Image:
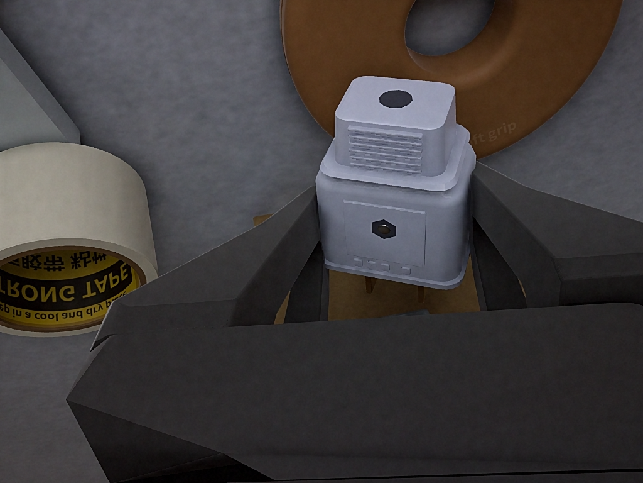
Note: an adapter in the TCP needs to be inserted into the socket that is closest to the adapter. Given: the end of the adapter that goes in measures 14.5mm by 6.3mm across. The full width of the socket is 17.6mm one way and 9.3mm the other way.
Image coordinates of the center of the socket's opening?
[395, 330]
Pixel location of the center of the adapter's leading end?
[397, 289]
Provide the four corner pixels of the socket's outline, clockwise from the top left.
[358, 323], [423, 310], [434, 337], [366, 350]
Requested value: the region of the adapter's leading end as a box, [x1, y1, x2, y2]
[365, 275, 428, 304]
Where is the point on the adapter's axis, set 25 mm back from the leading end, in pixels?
[396, 214]
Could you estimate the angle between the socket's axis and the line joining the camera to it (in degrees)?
40.4
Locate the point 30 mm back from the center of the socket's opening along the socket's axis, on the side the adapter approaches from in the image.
[396, 243]
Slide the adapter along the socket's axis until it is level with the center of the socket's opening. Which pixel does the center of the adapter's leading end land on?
[396, 320]
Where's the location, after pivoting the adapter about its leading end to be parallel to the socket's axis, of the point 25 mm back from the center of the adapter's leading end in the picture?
[397, 212]
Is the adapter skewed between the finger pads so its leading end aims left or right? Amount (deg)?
3.6° left
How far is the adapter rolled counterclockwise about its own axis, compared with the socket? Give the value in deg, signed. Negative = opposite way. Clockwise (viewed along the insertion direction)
-28.8
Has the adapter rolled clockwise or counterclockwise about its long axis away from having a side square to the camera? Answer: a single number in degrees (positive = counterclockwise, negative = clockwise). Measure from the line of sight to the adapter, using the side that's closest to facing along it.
-13.8
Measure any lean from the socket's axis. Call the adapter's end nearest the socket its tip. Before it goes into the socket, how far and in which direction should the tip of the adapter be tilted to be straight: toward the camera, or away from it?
1.5° toward the camera
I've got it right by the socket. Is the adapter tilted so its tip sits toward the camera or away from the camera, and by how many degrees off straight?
Tip away from the camera, 1.5°
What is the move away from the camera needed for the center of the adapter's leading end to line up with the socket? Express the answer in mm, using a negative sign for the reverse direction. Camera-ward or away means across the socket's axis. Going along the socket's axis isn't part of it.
-3.2
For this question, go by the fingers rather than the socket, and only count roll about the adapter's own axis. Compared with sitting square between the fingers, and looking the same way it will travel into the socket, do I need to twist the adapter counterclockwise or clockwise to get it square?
counterclockwise
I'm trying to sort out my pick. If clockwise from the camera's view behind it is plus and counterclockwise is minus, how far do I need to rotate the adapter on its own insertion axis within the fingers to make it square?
-15.9°
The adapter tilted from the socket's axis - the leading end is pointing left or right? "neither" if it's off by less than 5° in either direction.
neither
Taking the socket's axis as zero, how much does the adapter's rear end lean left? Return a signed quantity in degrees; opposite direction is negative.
0.7
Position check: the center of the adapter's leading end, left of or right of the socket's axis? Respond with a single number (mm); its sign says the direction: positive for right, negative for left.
0.2
